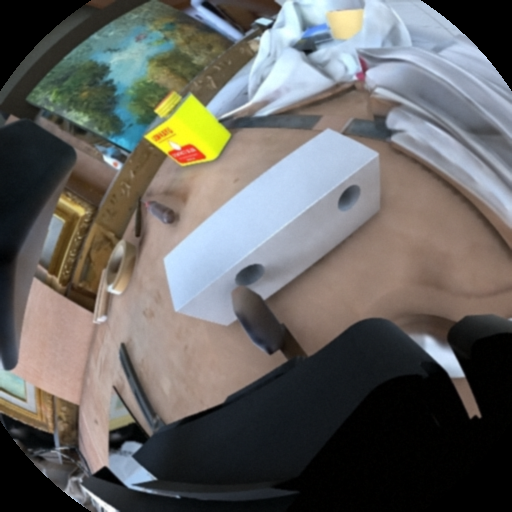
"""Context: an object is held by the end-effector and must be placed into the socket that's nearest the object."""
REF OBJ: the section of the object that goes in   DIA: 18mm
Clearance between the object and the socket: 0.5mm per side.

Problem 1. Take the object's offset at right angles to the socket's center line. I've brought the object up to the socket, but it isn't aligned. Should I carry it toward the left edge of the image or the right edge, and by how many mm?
The right edge, 10.4 mm
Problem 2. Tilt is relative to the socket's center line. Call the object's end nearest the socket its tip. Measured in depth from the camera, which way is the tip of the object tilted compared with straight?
Toward the camera
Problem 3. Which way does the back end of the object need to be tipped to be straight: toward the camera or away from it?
The back end needs to be tipped toward the camera.
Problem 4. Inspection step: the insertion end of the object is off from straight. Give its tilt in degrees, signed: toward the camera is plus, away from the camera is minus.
10.9°
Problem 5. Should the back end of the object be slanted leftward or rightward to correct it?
It should be slanted leftward.
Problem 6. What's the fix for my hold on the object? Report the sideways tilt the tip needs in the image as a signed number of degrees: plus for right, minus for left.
7.1°
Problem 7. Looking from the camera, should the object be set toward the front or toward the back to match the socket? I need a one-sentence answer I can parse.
It should be set toward the front.
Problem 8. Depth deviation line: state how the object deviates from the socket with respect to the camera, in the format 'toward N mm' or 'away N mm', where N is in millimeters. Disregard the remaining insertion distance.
away 2.5 mm
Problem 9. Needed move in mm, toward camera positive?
2.5 mm
